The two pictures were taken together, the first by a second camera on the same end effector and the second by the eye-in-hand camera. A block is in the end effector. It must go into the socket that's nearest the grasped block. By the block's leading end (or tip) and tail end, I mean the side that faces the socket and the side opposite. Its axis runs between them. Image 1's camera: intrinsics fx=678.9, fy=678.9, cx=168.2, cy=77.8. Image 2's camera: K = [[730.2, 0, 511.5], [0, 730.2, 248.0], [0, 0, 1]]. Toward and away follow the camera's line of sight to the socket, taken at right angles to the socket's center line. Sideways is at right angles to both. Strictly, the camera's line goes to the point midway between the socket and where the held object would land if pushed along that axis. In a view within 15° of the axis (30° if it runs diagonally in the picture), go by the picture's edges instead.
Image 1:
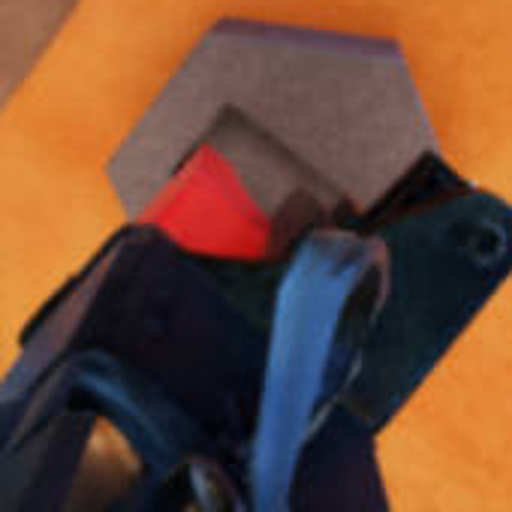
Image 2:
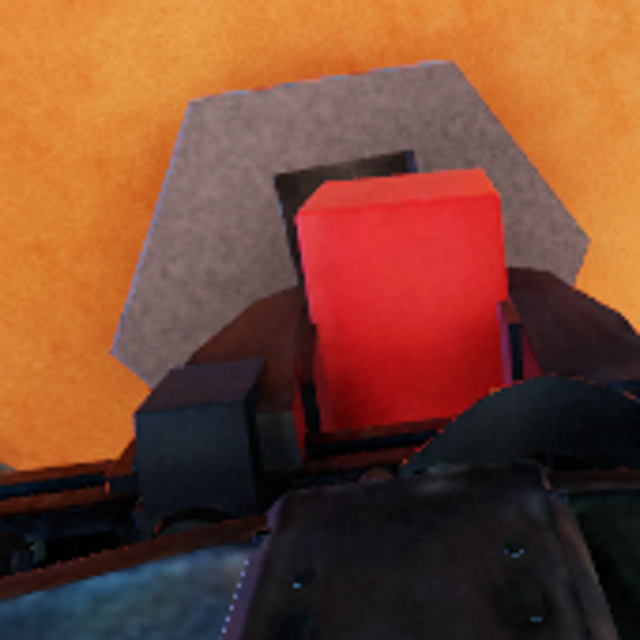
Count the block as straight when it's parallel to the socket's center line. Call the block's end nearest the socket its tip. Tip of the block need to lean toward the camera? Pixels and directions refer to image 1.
Yes
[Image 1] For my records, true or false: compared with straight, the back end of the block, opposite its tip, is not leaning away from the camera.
True
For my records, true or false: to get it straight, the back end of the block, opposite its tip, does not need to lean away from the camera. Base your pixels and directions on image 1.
False
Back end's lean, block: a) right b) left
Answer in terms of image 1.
a
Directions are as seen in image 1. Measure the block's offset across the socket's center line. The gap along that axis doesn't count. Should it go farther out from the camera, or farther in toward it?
Farther in toward the camera, 5.1 mm.
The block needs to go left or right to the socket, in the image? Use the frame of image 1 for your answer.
Right
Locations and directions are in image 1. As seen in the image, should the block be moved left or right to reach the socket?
Right
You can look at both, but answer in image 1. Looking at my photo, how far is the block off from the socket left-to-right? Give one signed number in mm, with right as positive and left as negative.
-2.8 mm
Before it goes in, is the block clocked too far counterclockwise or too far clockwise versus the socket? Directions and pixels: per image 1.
clockwise
